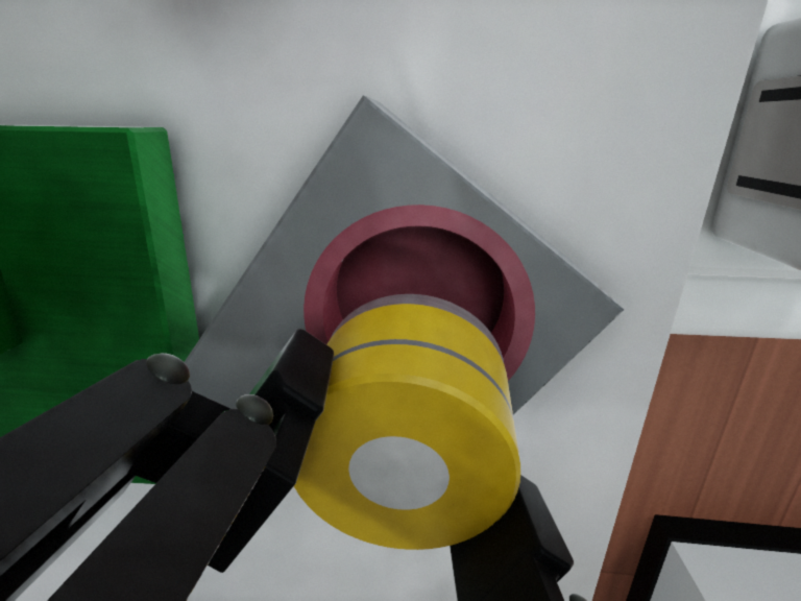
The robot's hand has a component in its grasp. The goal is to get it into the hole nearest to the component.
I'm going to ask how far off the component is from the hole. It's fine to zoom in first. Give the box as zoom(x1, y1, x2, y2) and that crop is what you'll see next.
zoom(290, 130, 670, 510)
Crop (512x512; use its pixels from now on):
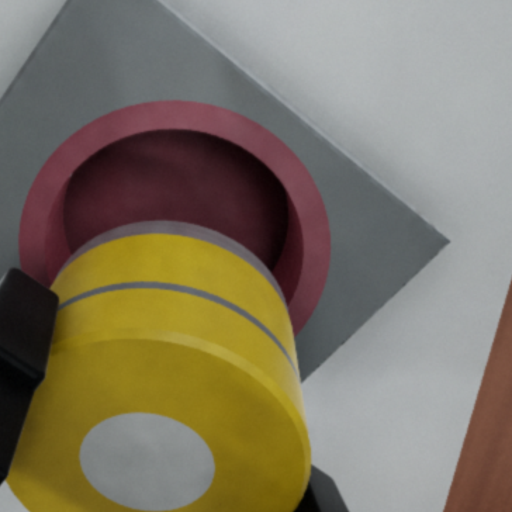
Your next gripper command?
Swing the component's rear end 2.5° to the right and 6.5° nearer to the camera, pivoting on its leading end. Shift the component 8.8 mm nearer to the camera. Then guide it straight in.
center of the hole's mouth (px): (172, 256)
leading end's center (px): (166, 327)
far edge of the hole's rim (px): (164, 367)
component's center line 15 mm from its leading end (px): (156, 394)
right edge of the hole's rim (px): (302, 266)
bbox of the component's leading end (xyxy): [48, 220, 289, 418]
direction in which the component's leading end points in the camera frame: [0.11, -0.45, 0.88]
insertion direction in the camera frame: [0.06, -0.35, 0.93]
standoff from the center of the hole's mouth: 7.6 mm
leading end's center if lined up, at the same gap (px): (170, 276)
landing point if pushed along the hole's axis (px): (167, 305)
